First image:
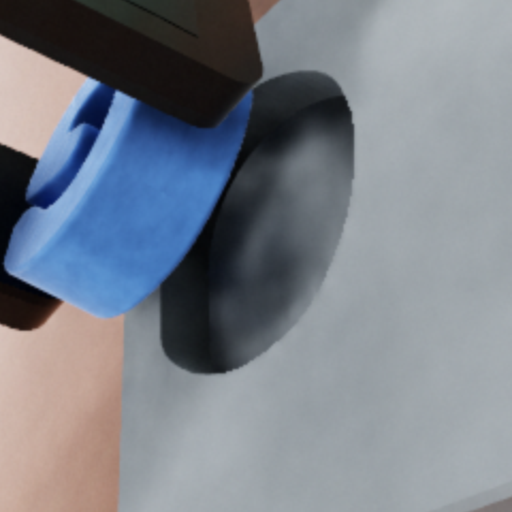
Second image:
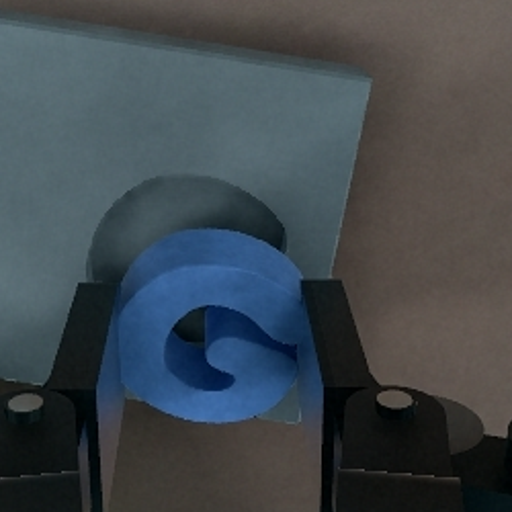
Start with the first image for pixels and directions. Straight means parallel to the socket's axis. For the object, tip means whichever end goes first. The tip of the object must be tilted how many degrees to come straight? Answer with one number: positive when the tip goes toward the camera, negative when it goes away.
-9°
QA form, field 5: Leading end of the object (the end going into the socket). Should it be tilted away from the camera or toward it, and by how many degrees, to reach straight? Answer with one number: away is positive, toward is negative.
9°
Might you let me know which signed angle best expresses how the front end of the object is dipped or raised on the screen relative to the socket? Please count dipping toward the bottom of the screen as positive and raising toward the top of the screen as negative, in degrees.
+7°
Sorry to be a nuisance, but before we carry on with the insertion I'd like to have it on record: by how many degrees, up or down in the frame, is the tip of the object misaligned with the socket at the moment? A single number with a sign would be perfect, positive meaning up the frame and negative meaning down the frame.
-7°
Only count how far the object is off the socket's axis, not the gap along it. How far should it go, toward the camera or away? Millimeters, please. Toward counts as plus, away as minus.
+6.0 mm
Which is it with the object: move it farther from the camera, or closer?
Move it closer to the camera, 6.0 mm.
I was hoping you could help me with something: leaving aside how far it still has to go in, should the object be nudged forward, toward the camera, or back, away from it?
forward
